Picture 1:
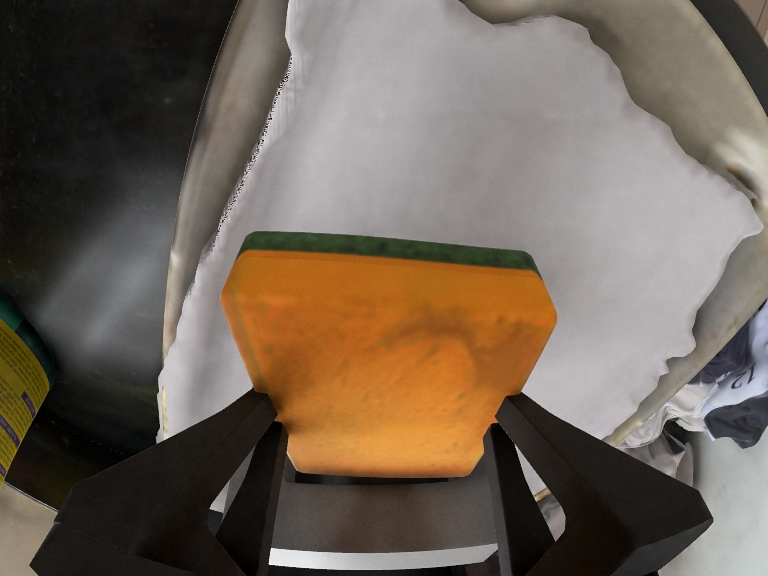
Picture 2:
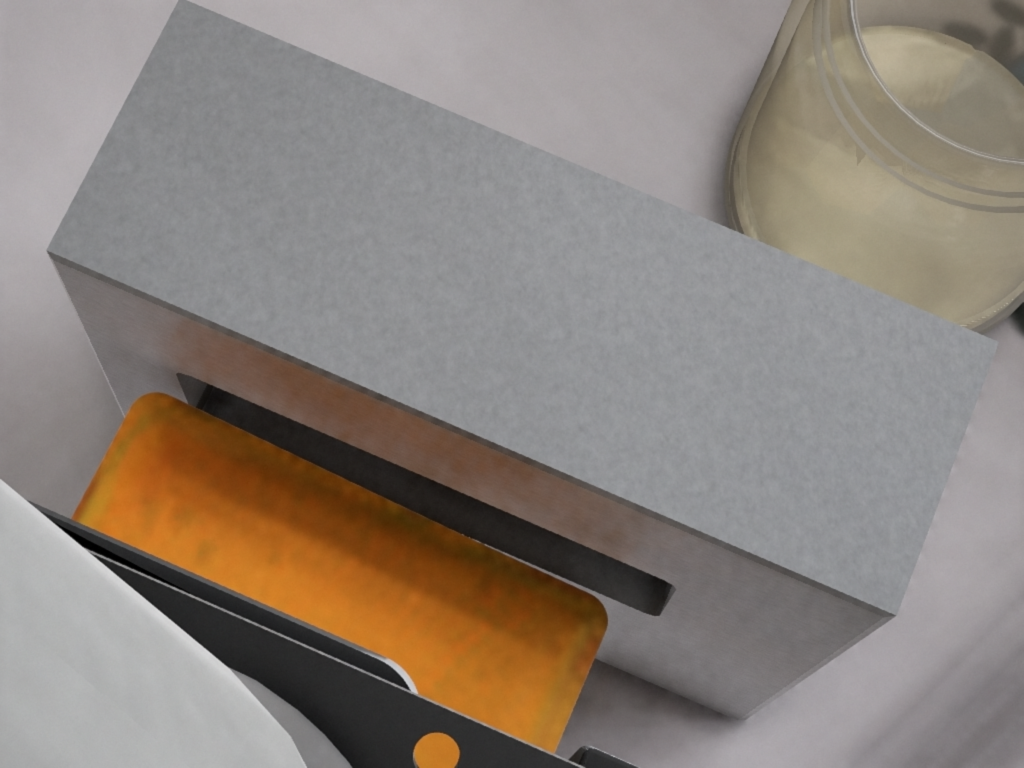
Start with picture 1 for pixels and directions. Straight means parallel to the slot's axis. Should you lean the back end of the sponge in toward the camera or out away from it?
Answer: away

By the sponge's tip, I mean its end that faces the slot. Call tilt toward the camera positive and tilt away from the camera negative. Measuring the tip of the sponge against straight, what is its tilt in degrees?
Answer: -7°

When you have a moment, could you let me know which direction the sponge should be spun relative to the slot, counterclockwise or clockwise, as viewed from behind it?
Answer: Counterclockwise

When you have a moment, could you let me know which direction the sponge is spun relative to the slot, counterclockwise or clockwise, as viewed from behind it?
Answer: Clockwise

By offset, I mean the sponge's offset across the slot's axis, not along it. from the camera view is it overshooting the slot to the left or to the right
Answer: to the right
